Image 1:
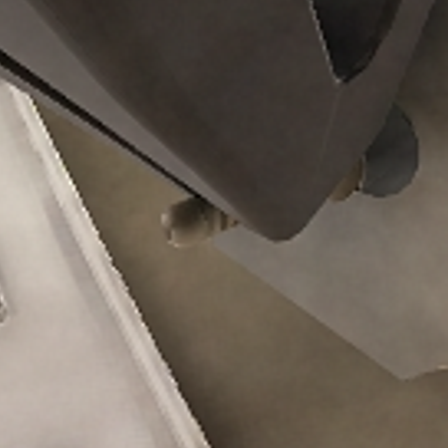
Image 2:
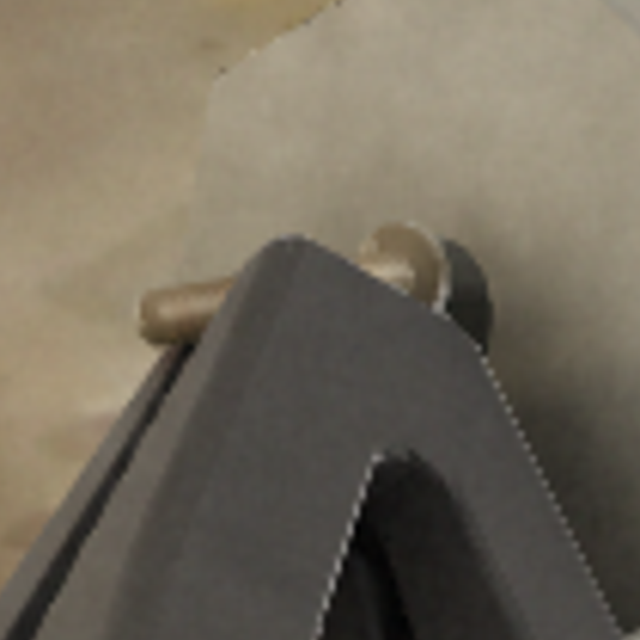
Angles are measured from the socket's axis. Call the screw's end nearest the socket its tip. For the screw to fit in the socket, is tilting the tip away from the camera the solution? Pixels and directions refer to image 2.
No

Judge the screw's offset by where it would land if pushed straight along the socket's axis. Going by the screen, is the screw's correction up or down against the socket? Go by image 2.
The correction is down on the screen.

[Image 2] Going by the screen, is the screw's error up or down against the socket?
The error is up on the screen.

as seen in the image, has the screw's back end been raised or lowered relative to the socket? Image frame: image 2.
it's been lowered.
